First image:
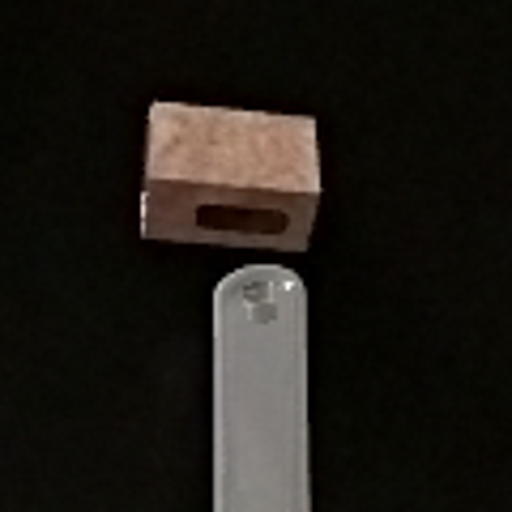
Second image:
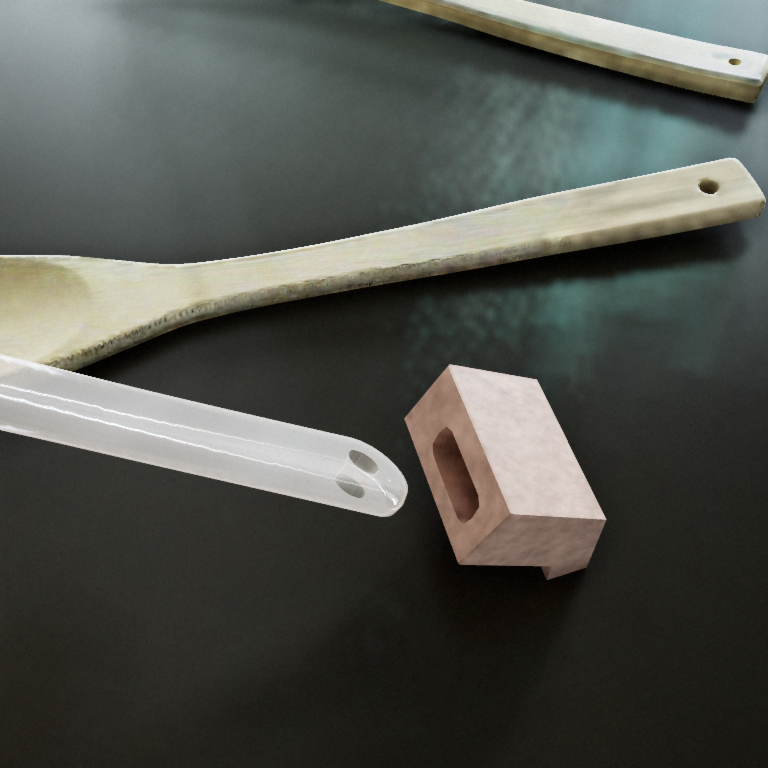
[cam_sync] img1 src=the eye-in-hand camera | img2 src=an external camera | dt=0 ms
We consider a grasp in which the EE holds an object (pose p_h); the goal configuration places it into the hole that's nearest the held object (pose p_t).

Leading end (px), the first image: [259, 271]
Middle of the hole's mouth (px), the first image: [241, 219]
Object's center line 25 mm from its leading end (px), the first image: [261, 339]
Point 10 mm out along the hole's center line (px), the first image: [241, 247]
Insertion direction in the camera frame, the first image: [-0.07, -0.66, 0.75]
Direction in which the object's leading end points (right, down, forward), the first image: [-0.07, -0.56, 0.83]
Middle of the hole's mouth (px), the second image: [454, 474]
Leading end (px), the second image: [398, 483]
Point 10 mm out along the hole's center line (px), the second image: [420, 471]
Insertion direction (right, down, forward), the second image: [0.82, 0.12, 0.56]
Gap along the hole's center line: 18.0 mm
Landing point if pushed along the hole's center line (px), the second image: [461, 487]
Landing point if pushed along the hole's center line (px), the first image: [257, 219]

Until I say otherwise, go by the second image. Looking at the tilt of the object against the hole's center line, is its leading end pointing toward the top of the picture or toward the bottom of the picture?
Down

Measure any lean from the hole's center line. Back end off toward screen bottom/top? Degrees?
Toward screen top, 6°

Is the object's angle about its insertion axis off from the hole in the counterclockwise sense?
Yes.

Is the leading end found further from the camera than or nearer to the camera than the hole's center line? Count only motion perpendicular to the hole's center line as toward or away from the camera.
Nearer

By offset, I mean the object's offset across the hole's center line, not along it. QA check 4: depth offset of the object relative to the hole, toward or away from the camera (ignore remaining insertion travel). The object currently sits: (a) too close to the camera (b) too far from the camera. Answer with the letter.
a

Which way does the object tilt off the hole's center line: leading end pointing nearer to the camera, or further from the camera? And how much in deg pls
Further, 5 degrees

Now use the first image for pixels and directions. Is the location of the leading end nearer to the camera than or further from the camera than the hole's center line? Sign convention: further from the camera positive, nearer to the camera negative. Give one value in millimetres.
0.2
